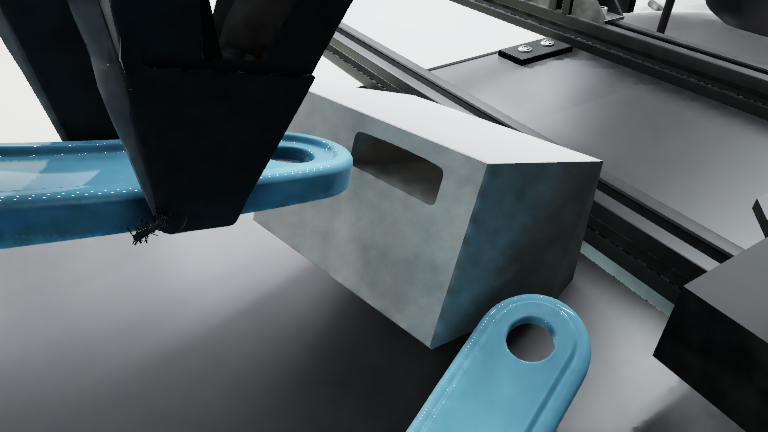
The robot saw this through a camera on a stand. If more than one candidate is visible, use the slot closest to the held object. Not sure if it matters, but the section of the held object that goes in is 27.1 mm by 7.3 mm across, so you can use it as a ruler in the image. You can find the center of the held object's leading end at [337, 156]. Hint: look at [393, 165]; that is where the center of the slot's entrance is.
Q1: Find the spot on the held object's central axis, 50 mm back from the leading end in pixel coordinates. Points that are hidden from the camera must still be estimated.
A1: [99, 180]

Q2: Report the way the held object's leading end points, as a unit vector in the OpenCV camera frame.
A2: [0.70, -0.15, 0.70]

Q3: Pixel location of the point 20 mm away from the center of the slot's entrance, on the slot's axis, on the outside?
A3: [330, 166]

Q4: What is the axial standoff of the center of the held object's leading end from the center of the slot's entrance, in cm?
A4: 1.35 cm

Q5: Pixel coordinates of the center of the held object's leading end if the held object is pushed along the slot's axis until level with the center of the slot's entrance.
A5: [377, 156]

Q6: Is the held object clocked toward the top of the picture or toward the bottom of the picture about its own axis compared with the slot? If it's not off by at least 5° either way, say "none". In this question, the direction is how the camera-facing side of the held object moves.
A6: none

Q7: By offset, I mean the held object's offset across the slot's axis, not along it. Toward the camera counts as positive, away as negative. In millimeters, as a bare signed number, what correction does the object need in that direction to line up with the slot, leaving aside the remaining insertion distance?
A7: 5.1

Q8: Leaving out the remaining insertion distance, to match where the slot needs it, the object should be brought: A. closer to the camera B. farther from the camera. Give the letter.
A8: A

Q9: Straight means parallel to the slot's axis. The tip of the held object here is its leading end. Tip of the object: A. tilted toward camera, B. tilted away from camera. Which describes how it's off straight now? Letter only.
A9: A

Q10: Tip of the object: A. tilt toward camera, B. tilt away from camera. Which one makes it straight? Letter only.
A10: B

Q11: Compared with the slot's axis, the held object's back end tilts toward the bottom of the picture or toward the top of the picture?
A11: down
